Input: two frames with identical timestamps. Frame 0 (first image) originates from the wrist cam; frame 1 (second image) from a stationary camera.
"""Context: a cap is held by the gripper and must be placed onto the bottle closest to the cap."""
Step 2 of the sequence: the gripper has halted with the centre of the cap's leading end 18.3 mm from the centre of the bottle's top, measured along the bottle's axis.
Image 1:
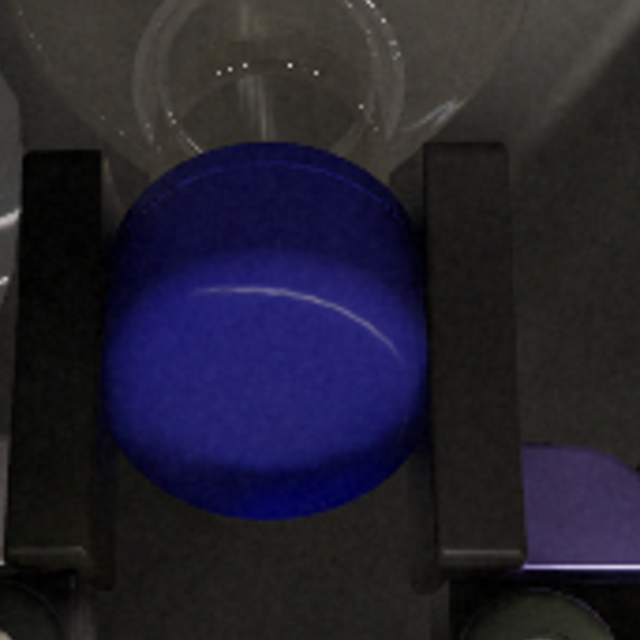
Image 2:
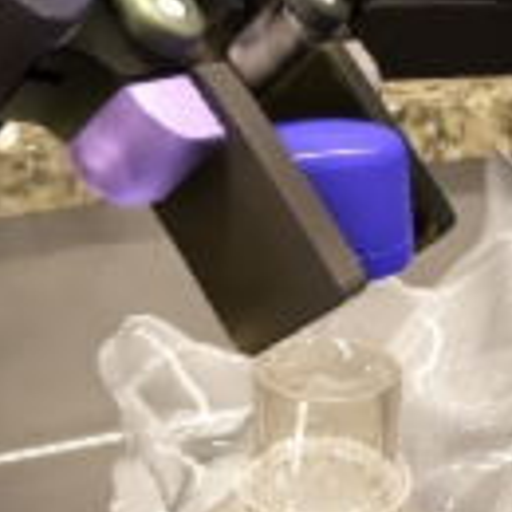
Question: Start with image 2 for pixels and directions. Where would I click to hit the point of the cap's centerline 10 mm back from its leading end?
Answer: [314, 194]

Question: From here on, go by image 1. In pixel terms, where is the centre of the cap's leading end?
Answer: [266, 279]

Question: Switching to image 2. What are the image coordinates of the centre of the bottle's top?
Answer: [327, 366]

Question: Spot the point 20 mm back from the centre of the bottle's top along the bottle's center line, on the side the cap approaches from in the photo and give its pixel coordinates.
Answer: [328, 249]

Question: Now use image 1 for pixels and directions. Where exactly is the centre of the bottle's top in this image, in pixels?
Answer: [269, 170]

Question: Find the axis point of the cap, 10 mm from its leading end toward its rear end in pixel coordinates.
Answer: [266, 342]

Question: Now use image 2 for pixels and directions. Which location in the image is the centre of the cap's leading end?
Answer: [317, 257]

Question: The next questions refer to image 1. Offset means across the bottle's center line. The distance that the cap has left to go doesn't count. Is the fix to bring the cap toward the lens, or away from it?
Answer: Toward the lens, 2 mm.

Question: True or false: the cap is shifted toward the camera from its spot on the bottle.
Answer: False

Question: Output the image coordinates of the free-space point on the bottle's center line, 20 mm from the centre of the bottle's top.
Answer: [270, 269]

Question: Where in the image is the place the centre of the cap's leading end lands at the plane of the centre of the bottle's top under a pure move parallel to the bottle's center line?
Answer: [265, 189]

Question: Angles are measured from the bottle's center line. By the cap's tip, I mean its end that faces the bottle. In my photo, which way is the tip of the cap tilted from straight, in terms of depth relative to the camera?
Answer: Toward the camera

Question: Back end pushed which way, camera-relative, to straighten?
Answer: Toward the camera.

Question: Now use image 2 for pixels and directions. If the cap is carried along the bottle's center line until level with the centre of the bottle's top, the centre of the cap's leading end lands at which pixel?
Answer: [317, 362]
